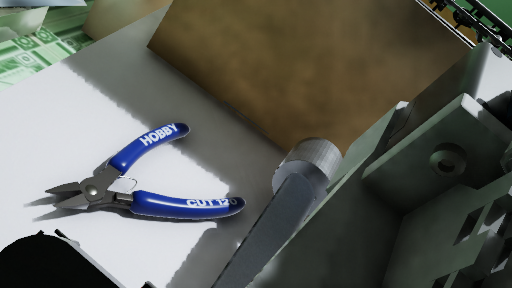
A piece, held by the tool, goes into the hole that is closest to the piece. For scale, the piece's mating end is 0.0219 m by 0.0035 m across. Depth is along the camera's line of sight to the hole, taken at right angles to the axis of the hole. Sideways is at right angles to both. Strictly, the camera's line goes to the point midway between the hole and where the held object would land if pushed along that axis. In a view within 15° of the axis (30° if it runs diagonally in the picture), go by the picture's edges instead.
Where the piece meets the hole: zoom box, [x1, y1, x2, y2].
[200, 130, 350, 280]
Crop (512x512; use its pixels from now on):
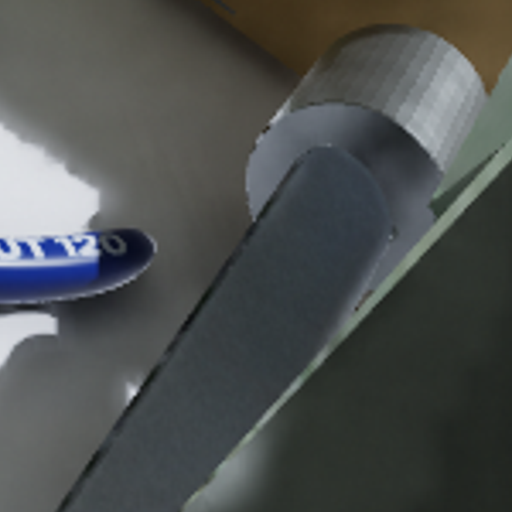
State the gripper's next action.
Swing the piece's tail end 7° toward the camera, pivoting on its leading end. Roll it 10° counterclockwise, as seen from its tail end. Move the piece 8.6 mm away from the camera. Then push it straight in.
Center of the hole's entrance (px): (345, 199)
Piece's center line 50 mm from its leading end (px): (258, 340)
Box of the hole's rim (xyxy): [289, 149, 401, 248]
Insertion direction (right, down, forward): [0.35, -0.35, 0.87]
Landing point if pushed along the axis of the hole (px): (365, 163)
